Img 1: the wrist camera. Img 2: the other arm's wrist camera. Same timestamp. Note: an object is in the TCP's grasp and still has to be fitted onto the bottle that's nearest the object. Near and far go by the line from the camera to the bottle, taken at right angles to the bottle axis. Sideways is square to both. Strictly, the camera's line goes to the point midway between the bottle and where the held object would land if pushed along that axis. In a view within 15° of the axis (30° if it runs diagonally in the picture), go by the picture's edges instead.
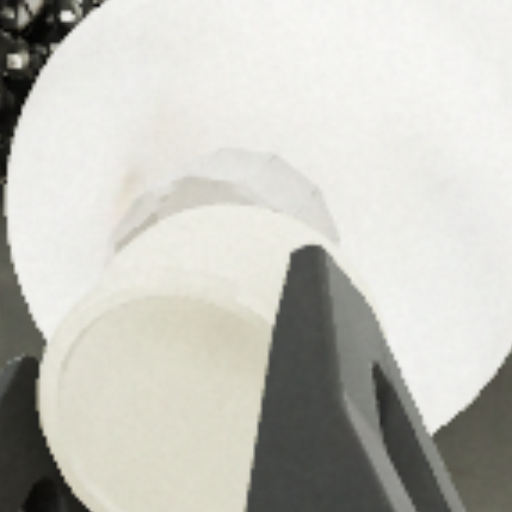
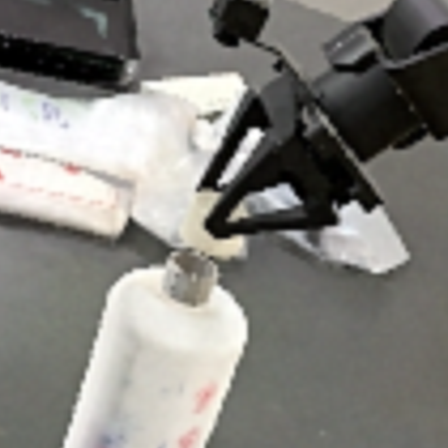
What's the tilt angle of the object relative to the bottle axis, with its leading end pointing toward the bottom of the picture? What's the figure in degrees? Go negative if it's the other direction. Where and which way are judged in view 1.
-1

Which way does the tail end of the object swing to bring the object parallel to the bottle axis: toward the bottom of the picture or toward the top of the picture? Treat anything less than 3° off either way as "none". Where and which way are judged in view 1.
none

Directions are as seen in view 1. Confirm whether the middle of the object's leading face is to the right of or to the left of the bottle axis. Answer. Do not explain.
Right

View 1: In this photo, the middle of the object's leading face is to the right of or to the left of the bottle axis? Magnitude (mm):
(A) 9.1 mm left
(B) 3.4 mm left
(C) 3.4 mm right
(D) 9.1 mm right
D

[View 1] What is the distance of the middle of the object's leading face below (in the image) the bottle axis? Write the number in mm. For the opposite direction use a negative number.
3.1
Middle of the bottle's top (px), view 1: (206, 283)
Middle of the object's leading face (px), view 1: (239, 346)
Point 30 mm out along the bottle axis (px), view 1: (142, 353)
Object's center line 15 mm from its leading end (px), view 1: (207, 389)
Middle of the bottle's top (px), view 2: (193, 265)
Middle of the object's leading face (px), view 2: (209, 240)
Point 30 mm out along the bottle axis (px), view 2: (206, 224)
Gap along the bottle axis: 16.2 mm
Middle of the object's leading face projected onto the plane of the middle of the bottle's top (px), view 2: (202, 261)
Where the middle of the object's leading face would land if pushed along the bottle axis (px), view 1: (266, 309)

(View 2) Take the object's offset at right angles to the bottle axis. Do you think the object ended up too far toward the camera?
No

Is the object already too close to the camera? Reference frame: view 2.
No
